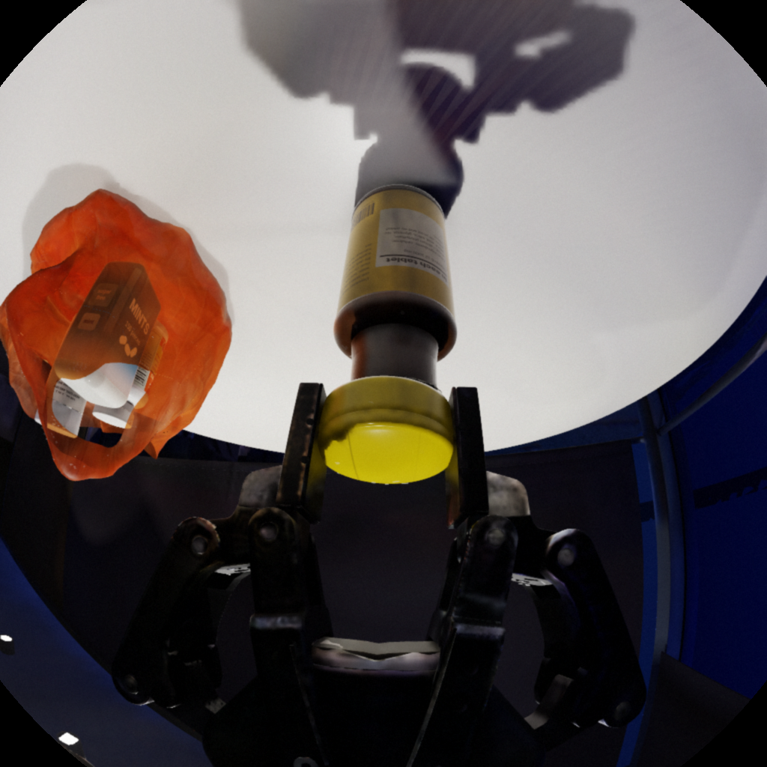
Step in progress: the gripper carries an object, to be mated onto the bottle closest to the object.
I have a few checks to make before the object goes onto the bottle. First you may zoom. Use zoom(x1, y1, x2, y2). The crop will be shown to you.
zoom(300, 270, 530, 500)
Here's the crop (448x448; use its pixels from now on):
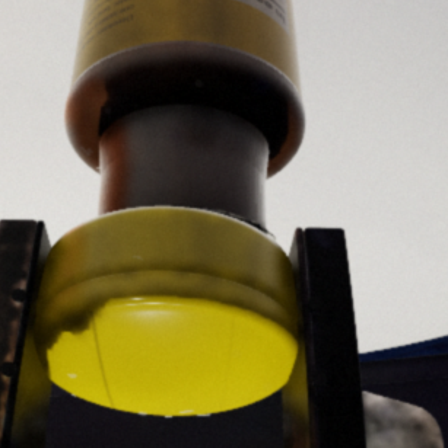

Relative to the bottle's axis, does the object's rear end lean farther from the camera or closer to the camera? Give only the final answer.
Closer

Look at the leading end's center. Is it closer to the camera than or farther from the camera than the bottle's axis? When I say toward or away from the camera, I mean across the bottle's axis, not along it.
Closer

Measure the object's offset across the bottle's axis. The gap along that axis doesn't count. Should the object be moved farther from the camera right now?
Yes
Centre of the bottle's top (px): (180, 251)
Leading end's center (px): (168, 286)
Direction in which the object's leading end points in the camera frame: [0.04, -0.78, 0.62]
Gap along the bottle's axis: 12.8 mm
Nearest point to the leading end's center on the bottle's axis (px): (178, 316)
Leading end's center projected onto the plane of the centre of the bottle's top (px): (171, 214)
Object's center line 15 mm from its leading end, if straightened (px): (165, 379)
